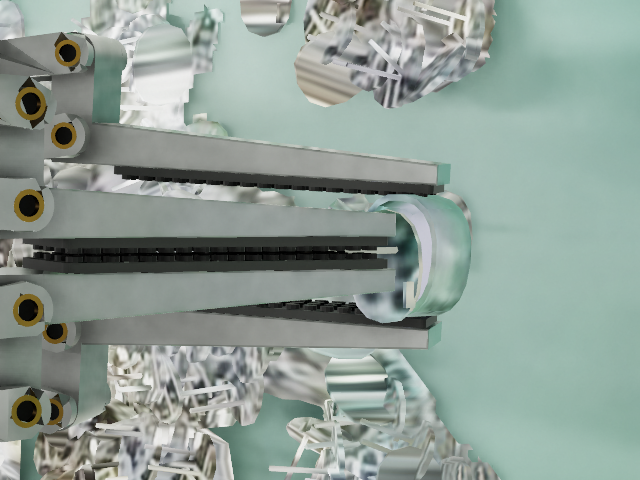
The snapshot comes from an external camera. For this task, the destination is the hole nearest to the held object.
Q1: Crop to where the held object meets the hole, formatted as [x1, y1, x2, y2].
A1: [280, 130, 520, 370]
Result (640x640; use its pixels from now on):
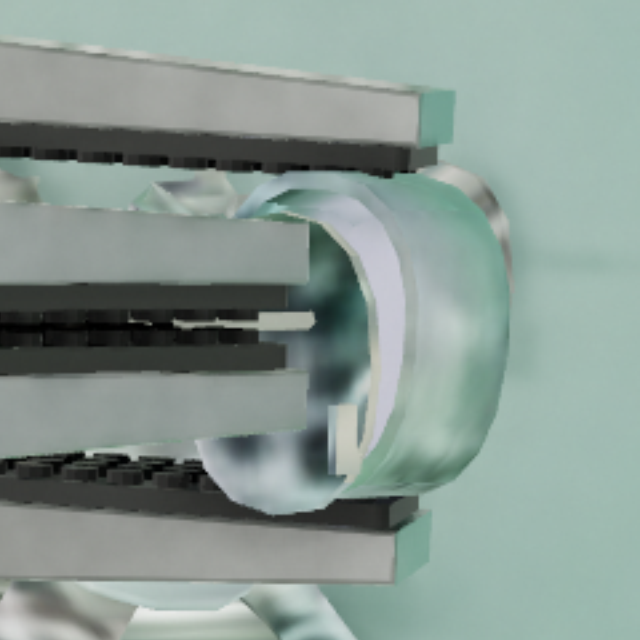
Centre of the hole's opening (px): (308, 333)
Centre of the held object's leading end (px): (286, 363)
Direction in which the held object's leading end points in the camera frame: [0.69, -0.02, 0.72]
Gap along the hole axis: 13 mm
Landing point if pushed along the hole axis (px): (388, 360)
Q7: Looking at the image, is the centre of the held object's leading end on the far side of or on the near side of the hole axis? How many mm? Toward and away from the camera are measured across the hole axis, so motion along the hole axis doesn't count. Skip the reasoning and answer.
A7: Near side, 8 mm
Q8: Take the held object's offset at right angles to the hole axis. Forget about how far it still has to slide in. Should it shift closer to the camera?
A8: No
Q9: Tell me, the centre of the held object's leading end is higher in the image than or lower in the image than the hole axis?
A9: Lower
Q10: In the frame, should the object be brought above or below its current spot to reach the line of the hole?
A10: Above
